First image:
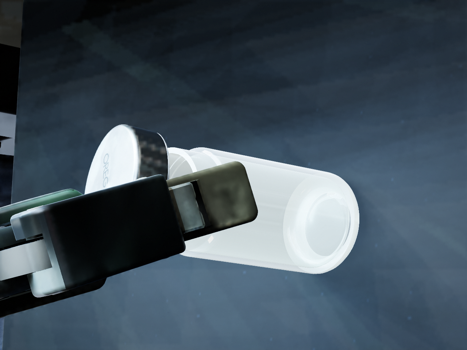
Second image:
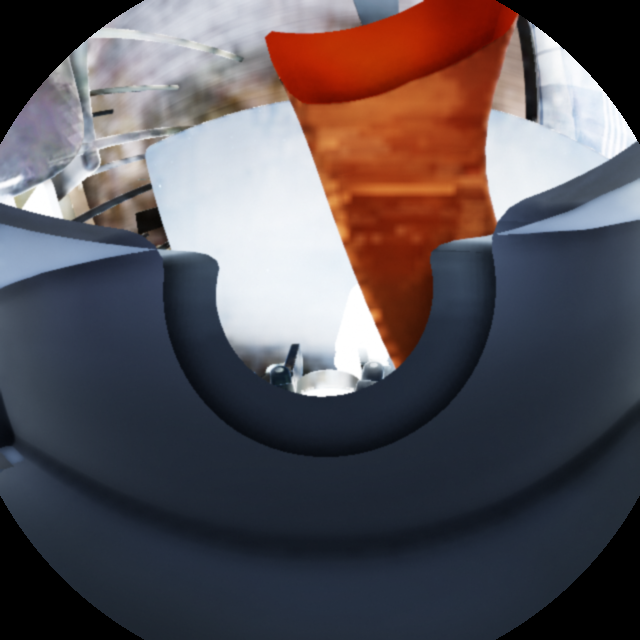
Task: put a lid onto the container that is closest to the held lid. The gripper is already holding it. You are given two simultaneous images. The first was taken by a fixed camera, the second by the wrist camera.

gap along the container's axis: 26 mm
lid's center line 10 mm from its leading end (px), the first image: (117, 185)

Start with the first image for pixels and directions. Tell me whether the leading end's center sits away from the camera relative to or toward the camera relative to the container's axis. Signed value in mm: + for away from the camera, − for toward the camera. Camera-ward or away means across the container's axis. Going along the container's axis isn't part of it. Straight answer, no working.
-17
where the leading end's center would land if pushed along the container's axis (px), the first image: (195, 199)
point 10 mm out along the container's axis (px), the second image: (357, 375)

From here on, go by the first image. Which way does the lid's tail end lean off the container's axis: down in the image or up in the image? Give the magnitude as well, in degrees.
3° up

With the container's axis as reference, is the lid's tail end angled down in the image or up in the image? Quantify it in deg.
3° up
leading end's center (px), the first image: (142, 191)
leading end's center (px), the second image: (328, 387)
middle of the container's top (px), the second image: (359, 364)
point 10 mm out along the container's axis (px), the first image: (146, 193)
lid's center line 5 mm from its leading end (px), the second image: (328, 393)

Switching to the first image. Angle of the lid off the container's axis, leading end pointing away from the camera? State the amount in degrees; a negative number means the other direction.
-15

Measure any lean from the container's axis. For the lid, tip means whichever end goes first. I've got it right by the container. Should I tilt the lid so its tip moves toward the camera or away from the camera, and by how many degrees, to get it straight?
Tip away from the camera, 15°
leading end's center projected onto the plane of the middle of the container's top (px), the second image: (336, 359)
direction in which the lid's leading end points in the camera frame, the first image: [0.87, 0.21, 0.45]
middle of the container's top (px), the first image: (166, 197)
